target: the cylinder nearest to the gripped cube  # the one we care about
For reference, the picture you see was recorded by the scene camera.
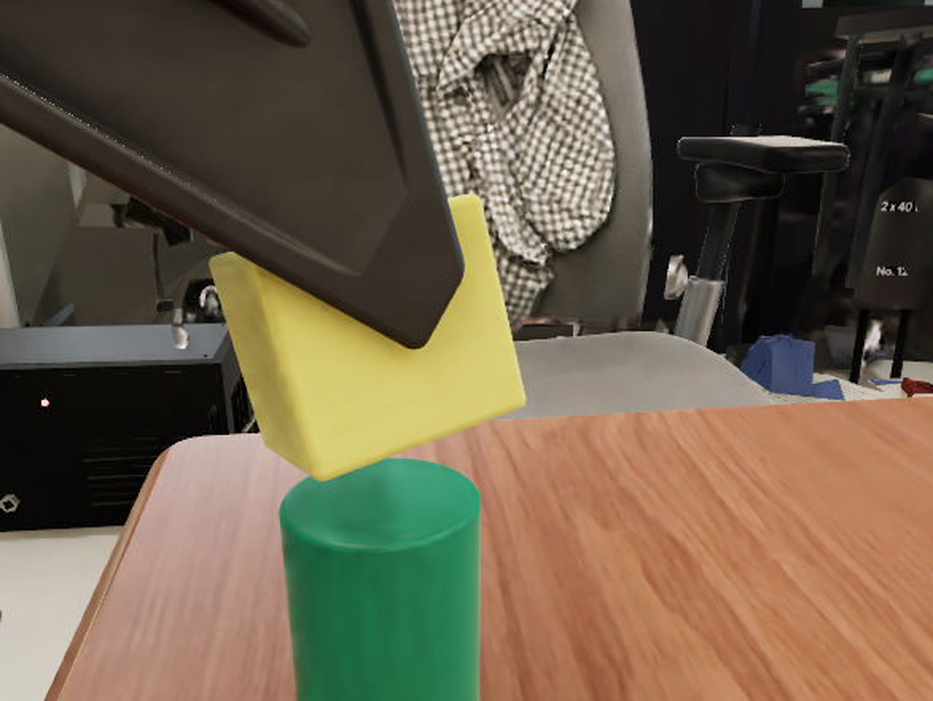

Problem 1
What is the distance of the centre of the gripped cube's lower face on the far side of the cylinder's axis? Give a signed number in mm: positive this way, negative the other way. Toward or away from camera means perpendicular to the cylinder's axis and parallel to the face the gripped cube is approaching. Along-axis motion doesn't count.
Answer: -2

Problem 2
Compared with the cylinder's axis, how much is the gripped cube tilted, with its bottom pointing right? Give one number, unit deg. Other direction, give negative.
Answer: +13

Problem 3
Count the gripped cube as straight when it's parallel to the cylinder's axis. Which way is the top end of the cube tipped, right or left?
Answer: It's tipped left.

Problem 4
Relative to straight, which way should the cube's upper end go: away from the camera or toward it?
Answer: Its upper end should go toward the camera.

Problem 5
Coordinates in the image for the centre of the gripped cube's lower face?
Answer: (391, 429)

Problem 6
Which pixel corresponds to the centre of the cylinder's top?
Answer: (381, 496)

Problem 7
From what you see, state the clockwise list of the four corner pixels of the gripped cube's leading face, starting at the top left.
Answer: (264, 450), (446, 387), (531, 406), (317, 486)

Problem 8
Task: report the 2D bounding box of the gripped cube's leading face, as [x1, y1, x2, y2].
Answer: [264, 387, 531, 486]

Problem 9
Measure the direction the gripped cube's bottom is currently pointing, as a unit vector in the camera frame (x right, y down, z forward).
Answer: [0.23, 0.94, 0.25]

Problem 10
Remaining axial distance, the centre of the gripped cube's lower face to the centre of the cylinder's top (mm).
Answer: 11 mm

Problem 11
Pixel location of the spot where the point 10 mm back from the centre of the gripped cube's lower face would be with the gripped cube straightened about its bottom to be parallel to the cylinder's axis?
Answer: (388, 362)

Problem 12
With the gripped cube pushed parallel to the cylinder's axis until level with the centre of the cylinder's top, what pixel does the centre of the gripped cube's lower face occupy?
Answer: (394, 502)
